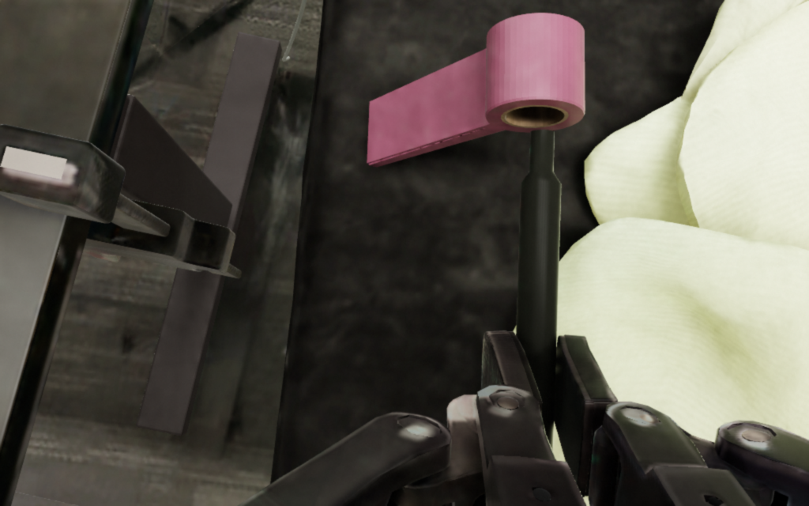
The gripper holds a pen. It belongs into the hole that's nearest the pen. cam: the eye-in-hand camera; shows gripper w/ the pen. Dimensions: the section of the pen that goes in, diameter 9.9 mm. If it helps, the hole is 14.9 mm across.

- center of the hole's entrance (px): [534, 117]
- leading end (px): [542, 131]
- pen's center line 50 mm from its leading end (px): [536, 331]
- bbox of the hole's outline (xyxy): [504, 106, 564, 126]
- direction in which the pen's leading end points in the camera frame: [0.03, -1.00, 0.00]
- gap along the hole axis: 5 mm
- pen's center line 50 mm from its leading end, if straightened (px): [541, 332]
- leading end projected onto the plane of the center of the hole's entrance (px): [542, 114]

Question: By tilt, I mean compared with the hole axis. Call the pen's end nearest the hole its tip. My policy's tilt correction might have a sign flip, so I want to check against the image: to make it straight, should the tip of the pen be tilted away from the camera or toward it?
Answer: The tip should be tilted away from the camera.

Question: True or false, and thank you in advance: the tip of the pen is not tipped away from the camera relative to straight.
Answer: True

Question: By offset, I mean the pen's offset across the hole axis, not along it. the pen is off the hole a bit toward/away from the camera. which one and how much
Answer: toward, 2 mm

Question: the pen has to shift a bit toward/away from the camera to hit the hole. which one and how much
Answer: away, 2 mm
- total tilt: 8 deg
